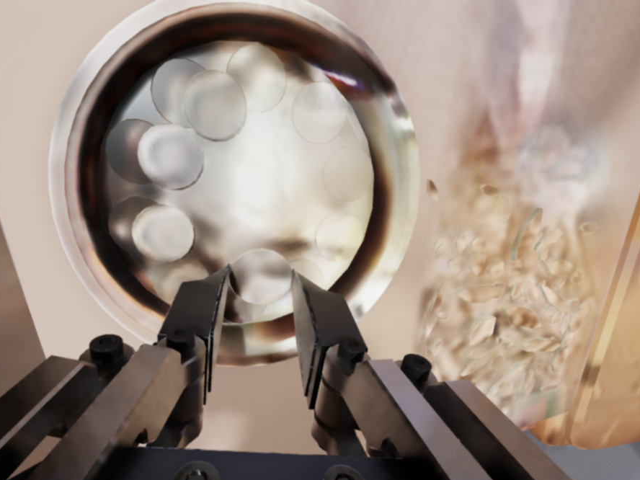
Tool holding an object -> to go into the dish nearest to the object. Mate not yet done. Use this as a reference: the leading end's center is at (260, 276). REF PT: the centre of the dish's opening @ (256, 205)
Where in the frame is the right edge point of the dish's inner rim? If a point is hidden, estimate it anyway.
(409, 201)
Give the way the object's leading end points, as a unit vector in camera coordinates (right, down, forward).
[-0.05, -0.52, 0.85]
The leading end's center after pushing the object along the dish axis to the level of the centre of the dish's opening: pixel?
(255, 266)
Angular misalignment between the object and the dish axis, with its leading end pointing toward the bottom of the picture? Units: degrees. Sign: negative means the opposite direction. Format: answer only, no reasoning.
-13
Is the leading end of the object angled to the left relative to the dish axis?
No
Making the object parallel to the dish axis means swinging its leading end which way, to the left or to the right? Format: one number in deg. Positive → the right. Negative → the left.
-10
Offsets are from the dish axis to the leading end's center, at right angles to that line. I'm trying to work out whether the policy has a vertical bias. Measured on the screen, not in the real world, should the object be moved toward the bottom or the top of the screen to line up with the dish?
Top
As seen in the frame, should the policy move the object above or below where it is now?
Above
